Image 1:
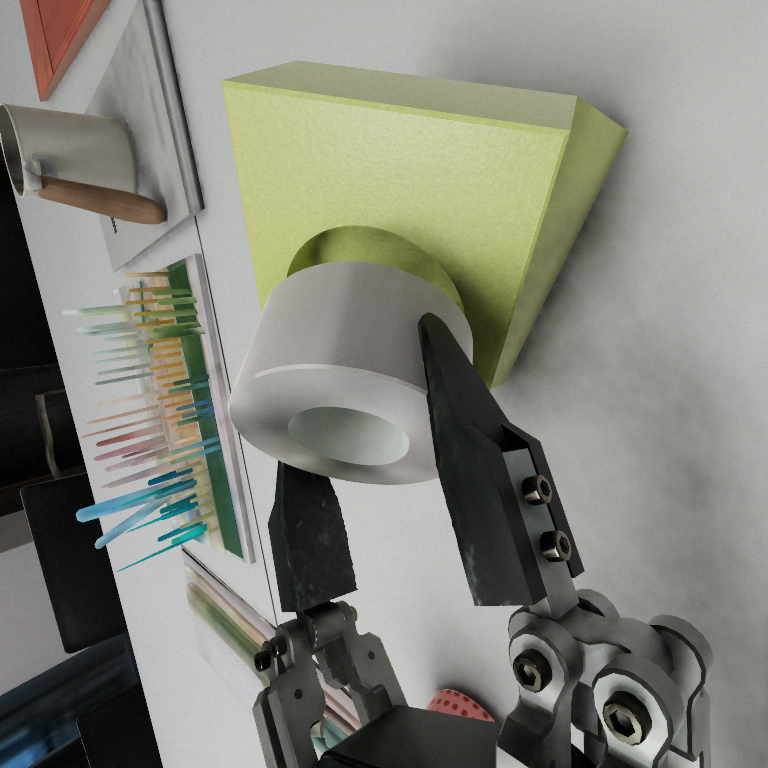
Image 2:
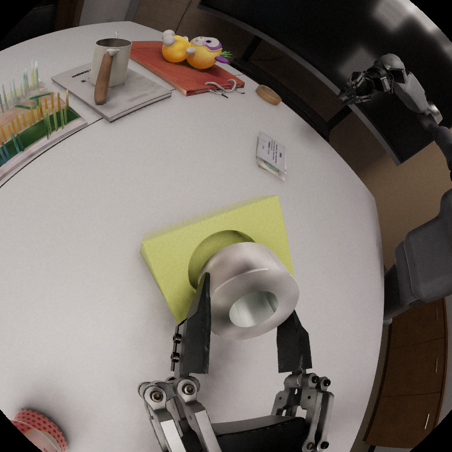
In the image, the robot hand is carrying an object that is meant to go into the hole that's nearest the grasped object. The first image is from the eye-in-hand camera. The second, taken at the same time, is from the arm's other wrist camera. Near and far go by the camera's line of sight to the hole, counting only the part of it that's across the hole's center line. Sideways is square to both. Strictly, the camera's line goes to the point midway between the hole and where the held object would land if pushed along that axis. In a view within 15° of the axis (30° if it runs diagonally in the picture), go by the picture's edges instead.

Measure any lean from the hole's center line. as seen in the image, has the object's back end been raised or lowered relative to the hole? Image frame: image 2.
it's been lowered.

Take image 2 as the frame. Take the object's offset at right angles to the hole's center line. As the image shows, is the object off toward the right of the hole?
Yes

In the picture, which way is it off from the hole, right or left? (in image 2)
right

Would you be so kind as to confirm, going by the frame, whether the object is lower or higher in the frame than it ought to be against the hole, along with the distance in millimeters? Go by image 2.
Lower, 3.3 mm

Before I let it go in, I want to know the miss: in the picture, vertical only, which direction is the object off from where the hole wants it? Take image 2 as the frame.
Down

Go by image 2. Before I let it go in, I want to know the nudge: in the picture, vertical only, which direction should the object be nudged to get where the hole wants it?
Up

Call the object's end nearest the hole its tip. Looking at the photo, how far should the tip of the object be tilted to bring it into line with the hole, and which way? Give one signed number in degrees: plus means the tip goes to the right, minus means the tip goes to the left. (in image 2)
-8.1°

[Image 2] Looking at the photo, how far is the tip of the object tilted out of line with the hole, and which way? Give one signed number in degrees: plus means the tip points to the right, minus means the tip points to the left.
8.1°
